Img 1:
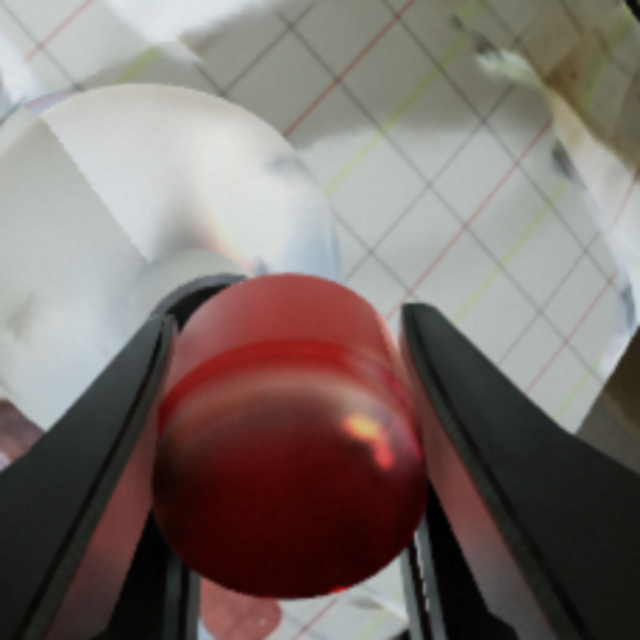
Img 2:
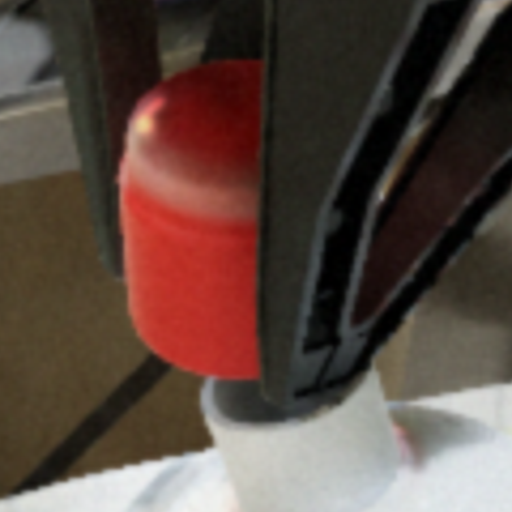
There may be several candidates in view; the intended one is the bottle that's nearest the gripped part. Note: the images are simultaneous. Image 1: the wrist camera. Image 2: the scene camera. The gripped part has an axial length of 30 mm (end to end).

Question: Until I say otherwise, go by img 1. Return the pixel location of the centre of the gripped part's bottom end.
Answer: [286, 374]

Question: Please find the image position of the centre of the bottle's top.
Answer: [221, 354]

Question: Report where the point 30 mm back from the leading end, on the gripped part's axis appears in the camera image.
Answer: [291, 512]

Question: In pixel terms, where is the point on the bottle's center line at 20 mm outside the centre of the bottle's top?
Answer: [272, 409]

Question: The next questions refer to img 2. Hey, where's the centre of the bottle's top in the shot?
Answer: [283, 377]

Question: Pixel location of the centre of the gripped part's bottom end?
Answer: [240, 306]

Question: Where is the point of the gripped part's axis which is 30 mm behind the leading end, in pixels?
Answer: [237, 113]

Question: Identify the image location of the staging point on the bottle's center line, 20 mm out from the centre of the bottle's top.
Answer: [238, 245]

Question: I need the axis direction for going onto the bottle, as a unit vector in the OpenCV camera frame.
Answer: [0.34, 0.78, 0.53]

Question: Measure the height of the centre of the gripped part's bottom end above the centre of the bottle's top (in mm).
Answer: 9 mm

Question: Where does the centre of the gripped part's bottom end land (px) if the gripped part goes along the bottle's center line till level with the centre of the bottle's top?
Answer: [259, 362]

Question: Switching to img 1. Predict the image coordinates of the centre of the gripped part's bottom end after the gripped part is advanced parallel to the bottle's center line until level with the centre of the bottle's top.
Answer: [263, 352]

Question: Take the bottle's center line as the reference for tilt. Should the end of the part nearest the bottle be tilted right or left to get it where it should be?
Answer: left

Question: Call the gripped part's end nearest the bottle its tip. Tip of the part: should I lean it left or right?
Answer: Left.

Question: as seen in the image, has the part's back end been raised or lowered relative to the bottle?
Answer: it's been lowered.

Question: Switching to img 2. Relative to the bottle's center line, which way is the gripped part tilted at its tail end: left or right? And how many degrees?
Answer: right, 13°

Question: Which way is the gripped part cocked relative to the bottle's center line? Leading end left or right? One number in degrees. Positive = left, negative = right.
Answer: 13
